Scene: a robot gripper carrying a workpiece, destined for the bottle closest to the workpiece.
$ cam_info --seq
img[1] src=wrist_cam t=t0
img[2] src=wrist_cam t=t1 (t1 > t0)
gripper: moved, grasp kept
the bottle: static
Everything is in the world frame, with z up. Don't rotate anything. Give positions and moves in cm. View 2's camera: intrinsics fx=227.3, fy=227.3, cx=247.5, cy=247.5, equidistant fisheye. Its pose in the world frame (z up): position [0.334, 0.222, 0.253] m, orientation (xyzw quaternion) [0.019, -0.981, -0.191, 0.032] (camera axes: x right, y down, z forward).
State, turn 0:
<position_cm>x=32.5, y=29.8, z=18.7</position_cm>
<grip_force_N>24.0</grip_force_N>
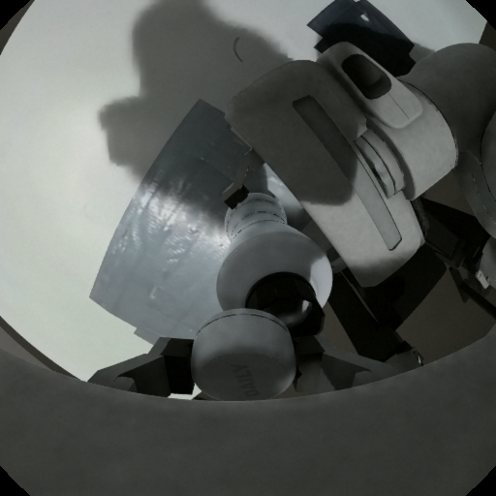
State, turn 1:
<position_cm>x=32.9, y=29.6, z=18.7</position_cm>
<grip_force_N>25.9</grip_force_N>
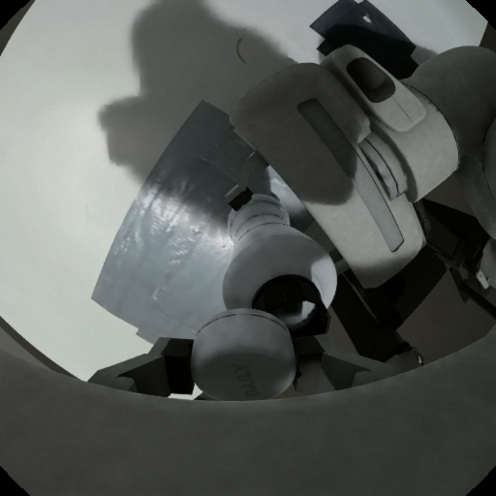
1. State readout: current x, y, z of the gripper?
x=32.9, y=29.6, z=18.7

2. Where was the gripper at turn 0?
x=32.5, y=29.8, z=18.7
